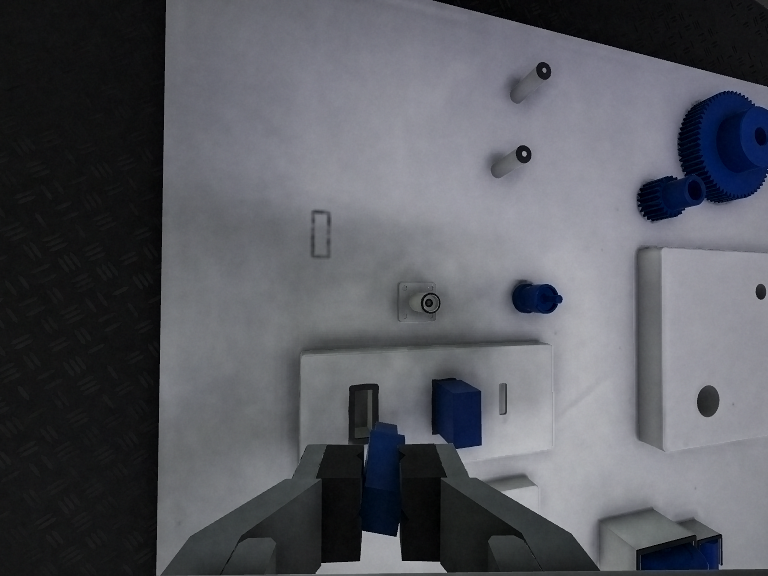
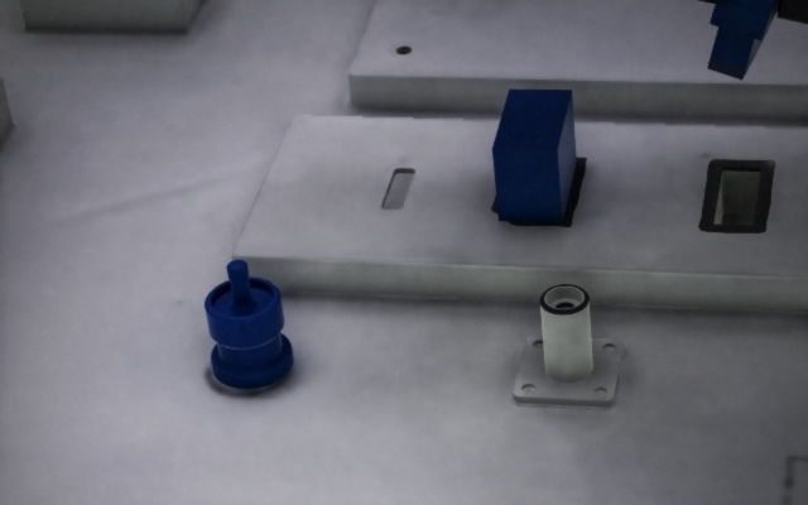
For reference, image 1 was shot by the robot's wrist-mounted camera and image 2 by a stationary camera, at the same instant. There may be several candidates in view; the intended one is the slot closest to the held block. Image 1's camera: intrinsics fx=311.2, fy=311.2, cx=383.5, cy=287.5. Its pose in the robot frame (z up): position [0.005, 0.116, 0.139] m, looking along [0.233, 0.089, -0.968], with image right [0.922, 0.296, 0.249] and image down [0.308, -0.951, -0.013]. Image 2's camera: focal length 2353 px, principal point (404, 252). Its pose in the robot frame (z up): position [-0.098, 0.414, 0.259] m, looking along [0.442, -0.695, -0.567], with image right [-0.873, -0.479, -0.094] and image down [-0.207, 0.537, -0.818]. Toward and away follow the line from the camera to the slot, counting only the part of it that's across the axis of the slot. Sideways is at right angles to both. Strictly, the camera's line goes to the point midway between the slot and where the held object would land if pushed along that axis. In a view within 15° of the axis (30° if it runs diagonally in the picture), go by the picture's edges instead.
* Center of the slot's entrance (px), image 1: (363, 414)
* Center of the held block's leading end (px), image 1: (381, 453)
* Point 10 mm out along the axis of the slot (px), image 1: (368, 424)
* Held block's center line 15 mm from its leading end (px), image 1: (380, 482)
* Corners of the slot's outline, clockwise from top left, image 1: (354, 390), (373, 389), (372, 437), (354, 439)
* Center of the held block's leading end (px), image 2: (737, 49)
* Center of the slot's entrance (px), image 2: (737, 195)
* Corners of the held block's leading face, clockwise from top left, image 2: (733, 20), (767, 31), (742, 80), (707, 68)
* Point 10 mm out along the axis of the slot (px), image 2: (736, 150)
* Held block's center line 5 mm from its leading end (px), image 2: (744, 26)
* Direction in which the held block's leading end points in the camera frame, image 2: [-0.15, 0.78, 0.61]
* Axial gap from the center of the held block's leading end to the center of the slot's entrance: 31 mm
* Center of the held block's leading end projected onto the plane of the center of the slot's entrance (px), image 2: (740, 196)
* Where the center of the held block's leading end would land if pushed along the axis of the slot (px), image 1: (362, 414)
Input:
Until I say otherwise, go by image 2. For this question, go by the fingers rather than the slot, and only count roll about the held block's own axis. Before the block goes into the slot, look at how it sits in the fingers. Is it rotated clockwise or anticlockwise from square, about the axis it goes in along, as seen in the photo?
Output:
It's rotated clockwise from square.
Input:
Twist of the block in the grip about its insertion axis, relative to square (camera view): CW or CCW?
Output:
CW
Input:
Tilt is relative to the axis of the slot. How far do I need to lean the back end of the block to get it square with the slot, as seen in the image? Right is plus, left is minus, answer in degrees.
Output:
-14°
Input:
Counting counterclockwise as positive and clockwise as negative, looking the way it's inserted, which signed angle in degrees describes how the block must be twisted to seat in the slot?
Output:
10°
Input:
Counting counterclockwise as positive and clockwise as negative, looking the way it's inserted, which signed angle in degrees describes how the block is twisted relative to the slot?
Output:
-10°
